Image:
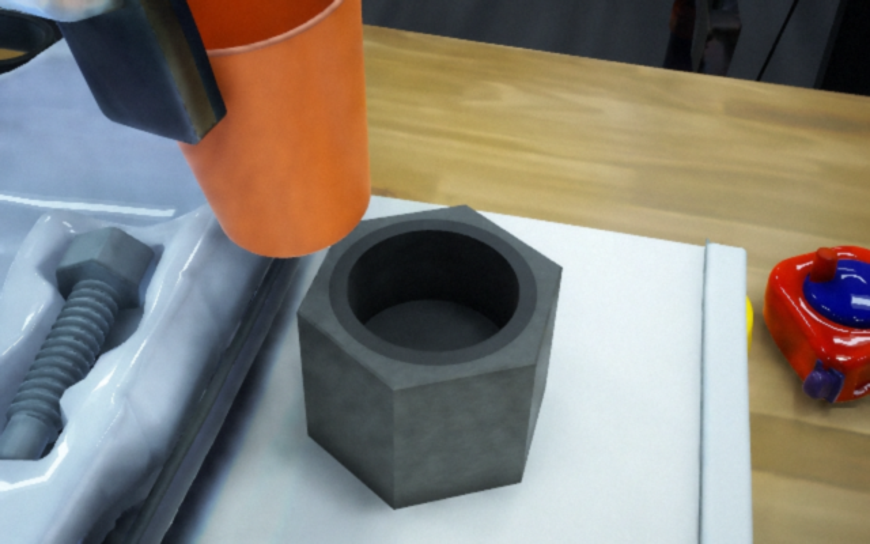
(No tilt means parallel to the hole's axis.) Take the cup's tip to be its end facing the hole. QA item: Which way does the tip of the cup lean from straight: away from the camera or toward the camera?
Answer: The tip leans 4.9° away from the camera.

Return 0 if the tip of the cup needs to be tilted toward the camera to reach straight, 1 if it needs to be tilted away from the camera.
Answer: 0

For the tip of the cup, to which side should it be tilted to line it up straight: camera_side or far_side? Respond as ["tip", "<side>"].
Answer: ["tip", "camera_side"]

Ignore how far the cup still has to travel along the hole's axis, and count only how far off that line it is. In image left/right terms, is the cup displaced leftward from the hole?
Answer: Yes

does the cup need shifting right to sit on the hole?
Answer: yes

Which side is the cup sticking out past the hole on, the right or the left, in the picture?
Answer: left

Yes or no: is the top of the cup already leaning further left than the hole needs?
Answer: yes

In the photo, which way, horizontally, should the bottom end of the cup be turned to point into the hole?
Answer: Left
